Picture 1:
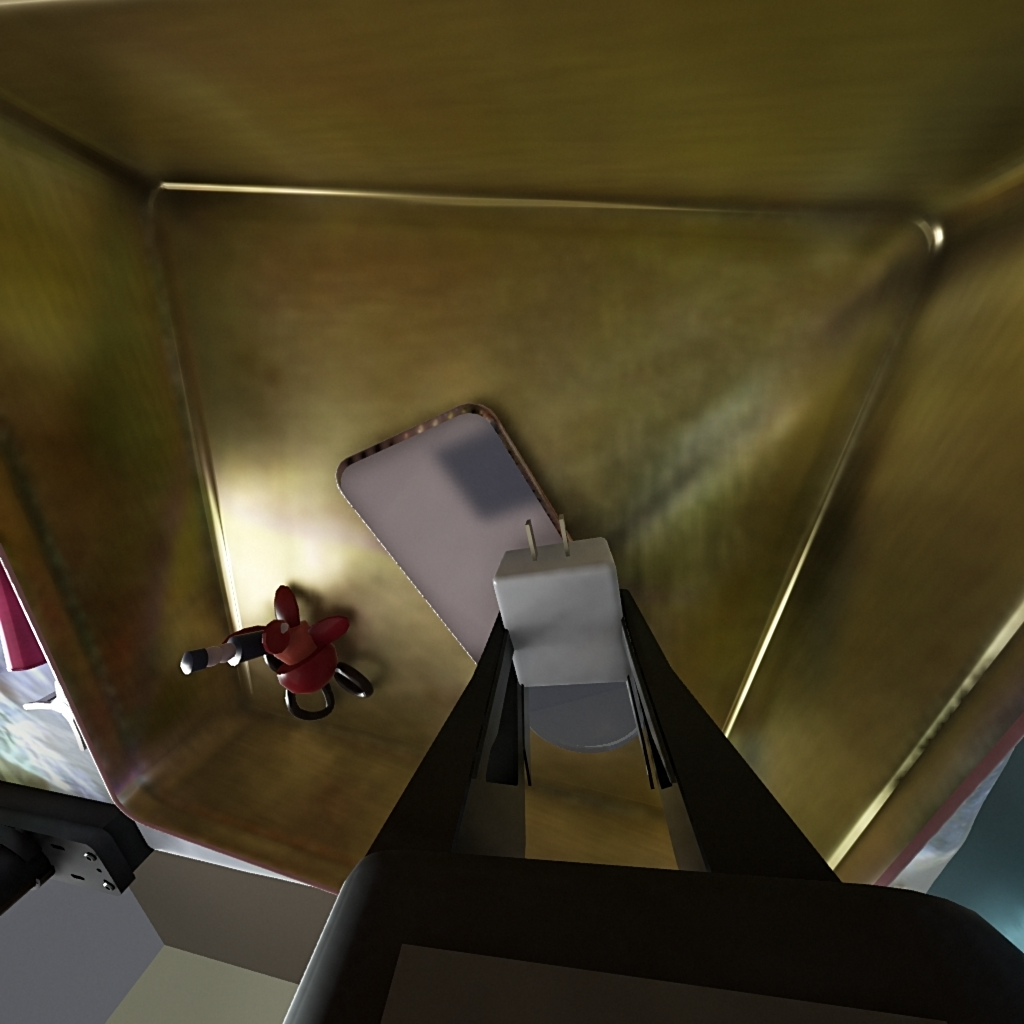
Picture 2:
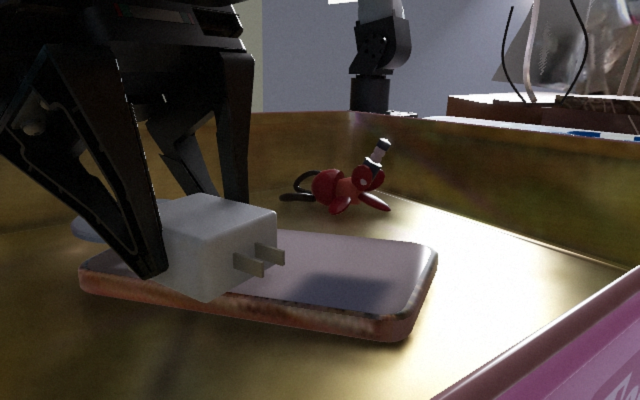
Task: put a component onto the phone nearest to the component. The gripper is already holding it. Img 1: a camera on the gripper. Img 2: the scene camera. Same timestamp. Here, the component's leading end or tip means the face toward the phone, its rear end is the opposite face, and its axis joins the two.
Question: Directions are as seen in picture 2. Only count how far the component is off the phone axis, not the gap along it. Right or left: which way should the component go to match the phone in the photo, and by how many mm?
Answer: Right, 28.8 mm
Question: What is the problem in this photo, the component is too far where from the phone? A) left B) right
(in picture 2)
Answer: A
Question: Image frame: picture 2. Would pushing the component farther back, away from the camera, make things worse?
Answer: No
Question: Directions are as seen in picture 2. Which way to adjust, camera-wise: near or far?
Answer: Far.
